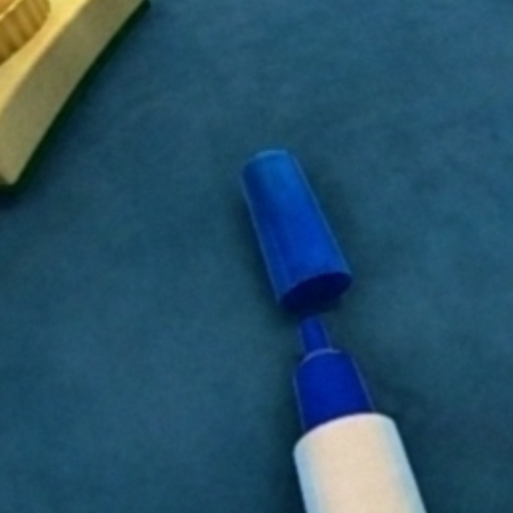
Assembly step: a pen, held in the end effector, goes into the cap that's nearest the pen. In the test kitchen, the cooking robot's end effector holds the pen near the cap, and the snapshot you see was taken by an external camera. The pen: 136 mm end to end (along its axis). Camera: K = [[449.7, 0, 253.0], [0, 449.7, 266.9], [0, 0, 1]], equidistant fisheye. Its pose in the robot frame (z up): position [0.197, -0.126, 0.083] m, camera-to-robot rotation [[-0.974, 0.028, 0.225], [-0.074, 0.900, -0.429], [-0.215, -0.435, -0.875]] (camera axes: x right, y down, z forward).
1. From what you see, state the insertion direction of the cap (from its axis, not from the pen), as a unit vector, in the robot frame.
[0.34, -0.94, 0.00]
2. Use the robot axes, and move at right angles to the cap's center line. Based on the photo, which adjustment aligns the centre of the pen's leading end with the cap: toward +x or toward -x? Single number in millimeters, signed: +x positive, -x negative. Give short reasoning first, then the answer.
Move to the right ≈ 2.9 mm, along [-0.94, -0.34, 0.03]
Move further from the camera ≈ 2.5 mm, along [-0.03, -0.01, -1.00]
x: 2.9 × -0.94 + 2.5 × -0.03 = -2.8 mm
Final answer: -2.8
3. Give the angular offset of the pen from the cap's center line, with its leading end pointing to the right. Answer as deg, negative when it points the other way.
+2
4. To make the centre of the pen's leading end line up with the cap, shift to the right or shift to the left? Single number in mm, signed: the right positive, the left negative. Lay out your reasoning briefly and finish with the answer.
Leading end at (310, 324), cap at (316, 293)
Gap along the axis ≈ 6.3 mm
Pushed straight in, it lands at (299, 293)
Its miss has a component of 16.2 px to the left
Scale that way ≈ 5.58 px/mm
Offset = 16.2 / 5.58 = 2.9 mm
Final answer: +2.9
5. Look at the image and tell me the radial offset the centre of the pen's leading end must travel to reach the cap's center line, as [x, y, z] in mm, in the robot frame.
[-2.8, -1.0, -2.4]
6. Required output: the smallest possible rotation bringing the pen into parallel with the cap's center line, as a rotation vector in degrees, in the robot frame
[-18, -7, 2]
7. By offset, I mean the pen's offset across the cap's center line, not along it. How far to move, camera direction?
2.5 mm away from the camera.
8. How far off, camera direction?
2.5 mm too close to the camera.
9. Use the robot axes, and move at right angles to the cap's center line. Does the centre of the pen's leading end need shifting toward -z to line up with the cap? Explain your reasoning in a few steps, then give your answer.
Move to the right ≈ 2.9 mm, along [-0.94, -0.34, 0.03]
Move further from the camera ≈ 2.5 mm, along [-0.03, -0.01, -1.00]
z: 2.9 × 0.03 + 2.5 × -1.0 = -2.4 mm
Final answer: yes
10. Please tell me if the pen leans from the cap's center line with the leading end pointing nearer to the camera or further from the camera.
further
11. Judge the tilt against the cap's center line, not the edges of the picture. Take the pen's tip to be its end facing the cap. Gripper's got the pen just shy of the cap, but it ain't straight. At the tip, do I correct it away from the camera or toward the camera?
Toward
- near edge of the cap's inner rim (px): (311, 278)
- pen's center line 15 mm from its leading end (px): (332, 398)
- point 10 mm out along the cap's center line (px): (334, 342)
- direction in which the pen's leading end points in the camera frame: [-0.14, -0.65, 0.74]
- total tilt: 20°
